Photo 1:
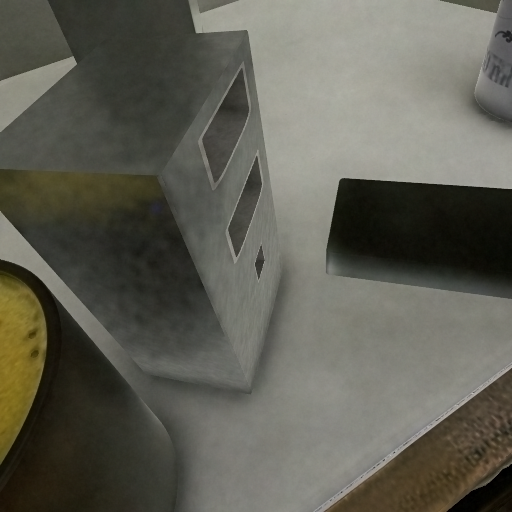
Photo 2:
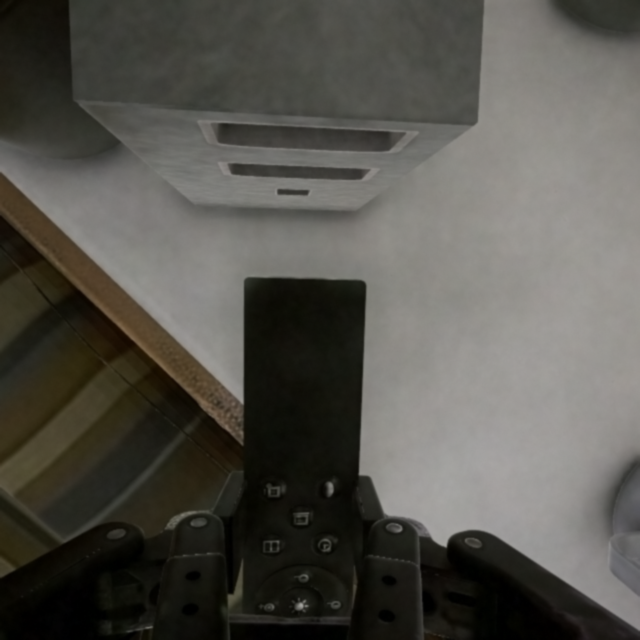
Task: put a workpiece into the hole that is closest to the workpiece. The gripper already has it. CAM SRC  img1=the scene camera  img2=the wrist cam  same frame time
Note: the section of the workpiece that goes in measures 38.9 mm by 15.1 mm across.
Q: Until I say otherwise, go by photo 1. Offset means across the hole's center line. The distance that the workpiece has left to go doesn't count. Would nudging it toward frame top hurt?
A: No
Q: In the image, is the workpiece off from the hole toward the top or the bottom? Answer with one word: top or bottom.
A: bottom
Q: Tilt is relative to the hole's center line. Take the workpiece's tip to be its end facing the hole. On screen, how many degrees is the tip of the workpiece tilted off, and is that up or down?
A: 2°, up
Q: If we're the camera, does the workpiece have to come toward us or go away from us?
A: toward us
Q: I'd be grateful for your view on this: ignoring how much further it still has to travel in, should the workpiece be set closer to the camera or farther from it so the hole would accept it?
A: closer
